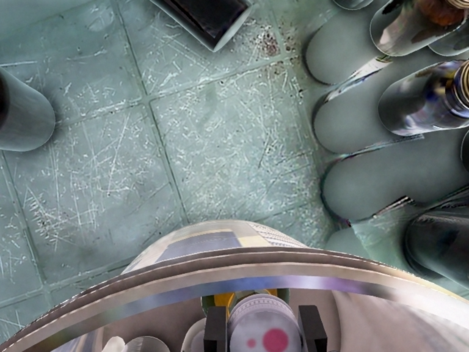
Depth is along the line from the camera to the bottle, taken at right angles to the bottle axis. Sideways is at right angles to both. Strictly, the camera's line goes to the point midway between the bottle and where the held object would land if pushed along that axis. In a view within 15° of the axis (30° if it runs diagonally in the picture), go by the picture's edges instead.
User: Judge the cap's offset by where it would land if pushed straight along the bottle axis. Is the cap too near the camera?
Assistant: Yes
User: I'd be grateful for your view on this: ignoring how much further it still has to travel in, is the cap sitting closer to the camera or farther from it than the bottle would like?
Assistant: closer
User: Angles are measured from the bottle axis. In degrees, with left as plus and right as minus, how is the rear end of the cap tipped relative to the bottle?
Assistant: +5°
